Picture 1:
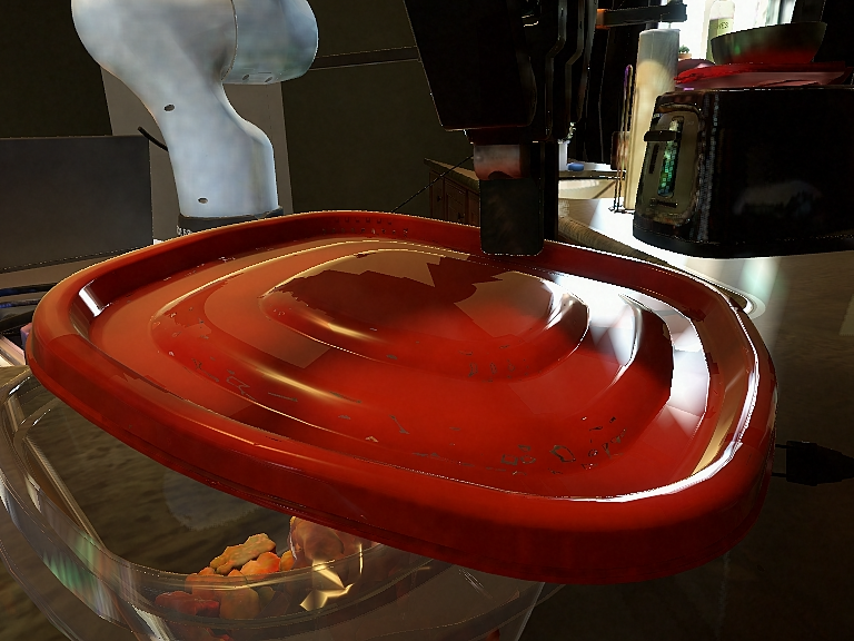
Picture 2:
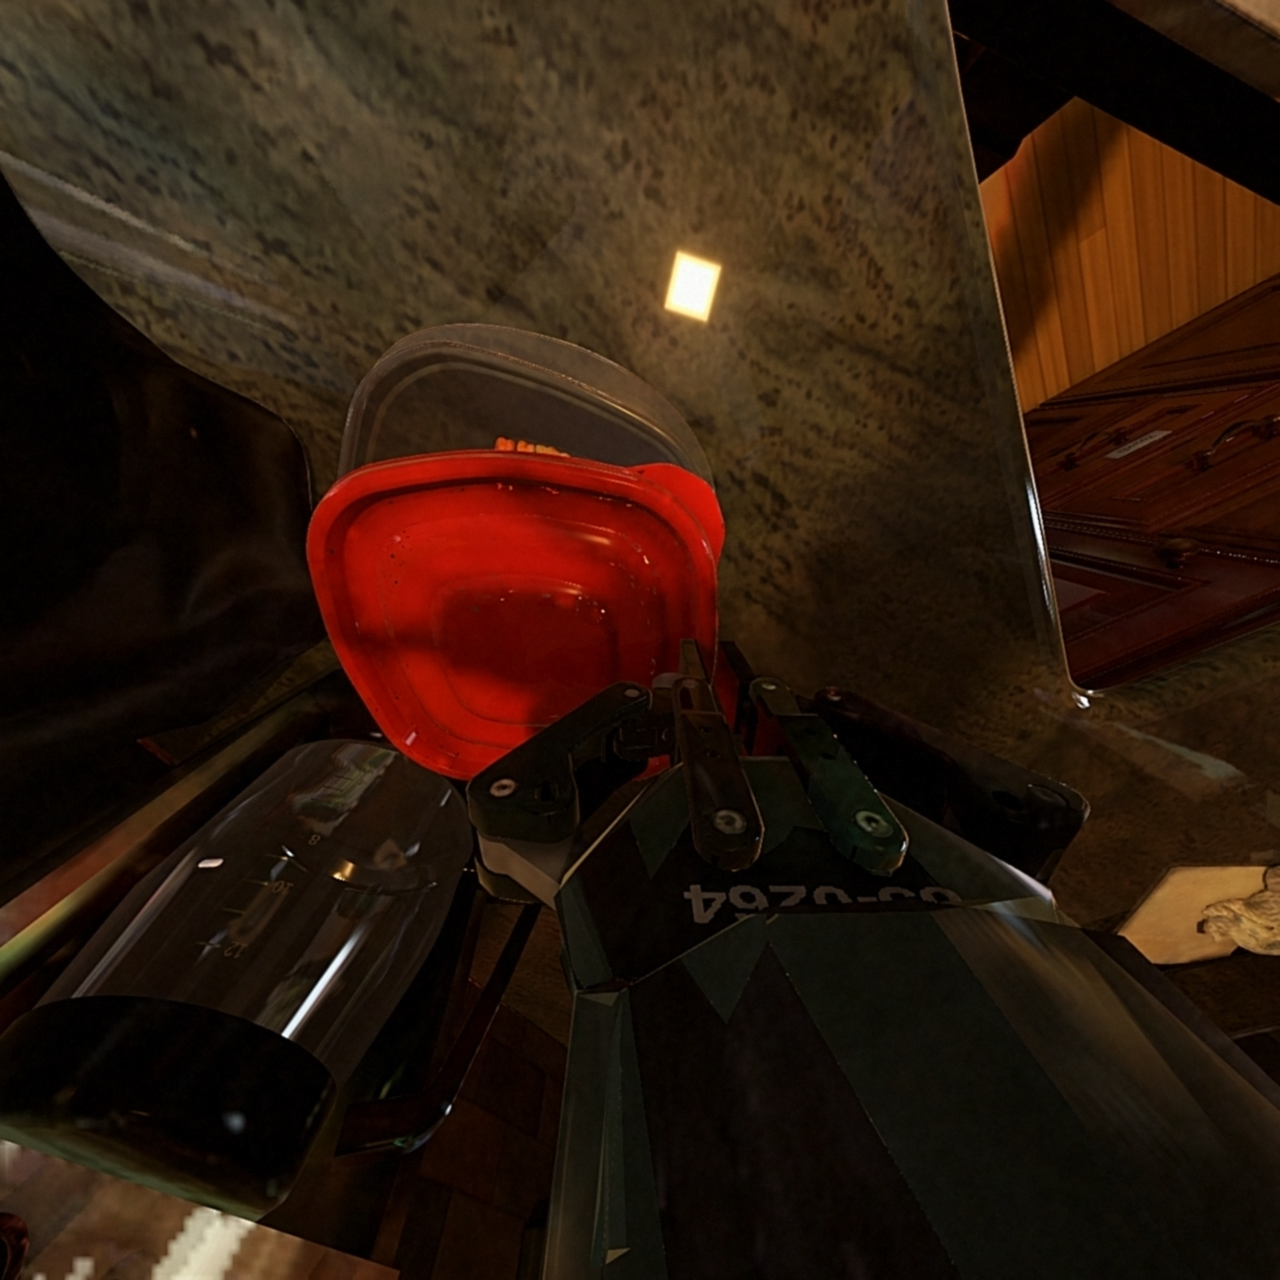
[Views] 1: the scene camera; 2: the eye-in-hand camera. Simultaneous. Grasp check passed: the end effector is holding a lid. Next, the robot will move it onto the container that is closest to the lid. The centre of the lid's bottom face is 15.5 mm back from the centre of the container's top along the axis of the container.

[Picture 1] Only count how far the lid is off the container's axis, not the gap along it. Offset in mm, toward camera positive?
7.6 mm

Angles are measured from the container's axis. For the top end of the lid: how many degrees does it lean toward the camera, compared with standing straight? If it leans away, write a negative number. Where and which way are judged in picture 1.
+5°

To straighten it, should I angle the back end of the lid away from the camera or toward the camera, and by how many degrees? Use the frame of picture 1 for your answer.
Away from the camera, 5 degrees

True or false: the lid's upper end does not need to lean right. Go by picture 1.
true
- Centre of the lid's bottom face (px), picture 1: [428, 313]
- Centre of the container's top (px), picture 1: [320, 363]
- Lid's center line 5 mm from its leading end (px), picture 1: [429, 295]
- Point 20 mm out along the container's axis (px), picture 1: [314, 295]
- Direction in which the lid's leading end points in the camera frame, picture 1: [-0.09, 0.92, 0.38]
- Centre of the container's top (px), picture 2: [518, 570]
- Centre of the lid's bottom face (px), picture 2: [538, 647]
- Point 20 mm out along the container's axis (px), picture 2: [505, 582]
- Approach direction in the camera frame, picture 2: [-0.01, -0.41, 0.91]
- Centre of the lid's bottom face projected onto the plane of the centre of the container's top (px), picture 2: [545, 633]
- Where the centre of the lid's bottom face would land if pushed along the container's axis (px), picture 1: [429, 366]
